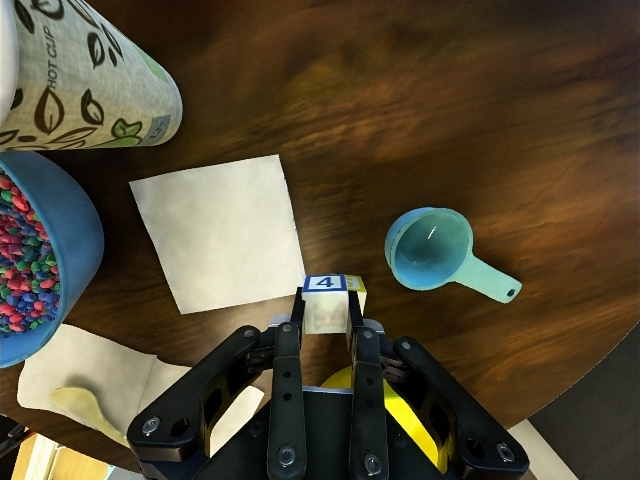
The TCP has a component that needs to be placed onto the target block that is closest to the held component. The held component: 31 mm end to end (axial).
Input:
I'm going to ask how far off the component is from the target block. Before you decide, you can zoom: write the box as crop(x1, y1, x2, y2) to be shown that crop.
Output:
crop(270, 220, 410, 360)
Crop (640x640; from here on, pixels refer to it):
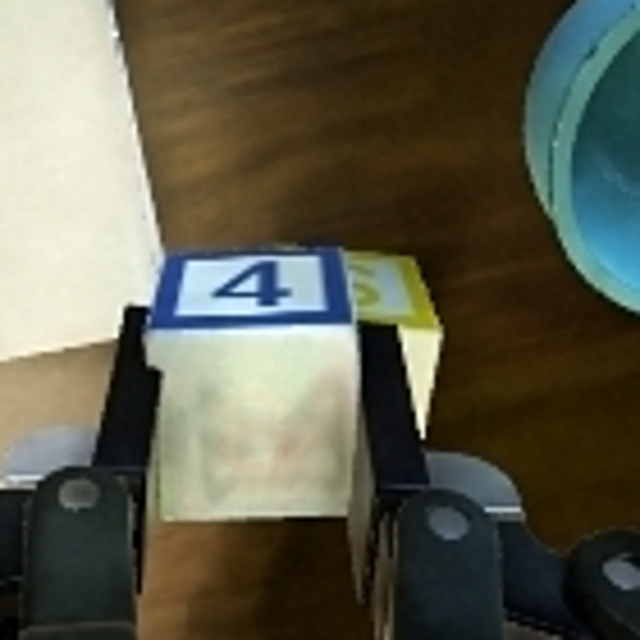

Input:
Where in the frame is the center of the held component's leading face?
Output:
[258, 332]

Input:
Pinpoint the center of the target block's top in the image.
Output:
[346, 399]

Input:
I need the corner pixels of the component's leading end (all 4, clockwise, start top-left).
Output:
[163, 251], [343, 242], [351, 410], [177, 418]

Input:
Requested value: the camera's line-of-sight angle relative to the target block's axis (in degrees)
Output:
33

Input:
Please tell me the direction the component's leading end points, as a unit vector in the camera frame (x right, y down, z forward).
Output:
[0.03, -0.21, 0.98]

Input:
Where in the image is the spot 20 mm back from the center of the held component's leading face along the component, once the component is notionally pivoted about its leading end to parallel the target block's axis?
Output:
[262, 398]

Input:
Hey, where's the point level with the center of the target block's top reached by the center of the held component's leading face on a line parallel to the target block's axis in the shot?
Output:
[258, 325]

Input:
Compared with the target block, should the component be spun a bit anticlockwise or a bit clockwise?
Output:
clockwise

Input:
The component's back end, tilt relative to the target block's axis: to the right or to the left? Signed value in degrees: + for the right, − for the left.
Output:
-1

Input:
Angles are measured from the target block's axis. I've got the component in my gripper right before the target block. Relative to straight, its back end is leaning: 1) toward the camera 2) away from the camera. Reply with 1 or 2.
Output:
1

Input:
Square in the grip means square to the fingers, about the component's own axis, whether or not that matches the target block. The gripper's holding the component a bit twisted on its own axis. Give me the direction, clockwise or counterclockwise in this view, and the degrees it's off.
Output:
Counterclockwise, 8°

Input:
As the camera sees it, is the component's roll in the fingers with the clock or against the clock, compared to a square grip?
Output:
against the clock

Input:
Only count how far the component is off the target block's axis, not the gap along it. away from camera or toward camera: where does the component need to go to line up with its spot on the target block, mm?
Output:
away from camera, 16.2 mm

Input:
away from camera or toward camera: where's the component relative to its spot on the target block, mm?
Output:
toward camera, 16.2 mm
